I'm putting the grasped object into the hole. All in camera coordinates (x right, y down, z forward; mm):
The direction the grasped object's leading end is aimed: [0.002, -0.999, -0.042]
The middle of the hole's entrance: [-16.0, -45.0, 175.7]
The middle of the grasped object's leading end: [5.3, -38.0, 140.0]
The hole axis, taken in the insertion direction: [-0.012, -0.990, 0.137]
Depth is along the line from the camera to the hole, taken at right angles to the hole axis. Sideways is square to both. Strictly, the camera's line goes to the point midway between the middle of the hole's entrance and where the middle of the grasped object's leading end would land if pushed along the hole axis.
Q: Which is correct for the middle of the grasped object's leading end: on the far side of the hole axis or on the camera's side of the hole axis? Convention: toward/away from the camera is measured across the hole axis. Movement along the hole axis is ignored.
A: Camera's side
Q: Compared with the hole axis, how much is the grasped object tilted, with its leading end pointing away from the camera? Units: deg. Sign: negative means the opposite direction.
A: -10.3
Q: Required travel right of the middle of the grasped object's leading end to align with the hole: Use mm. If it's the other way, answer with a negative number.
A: -20.0
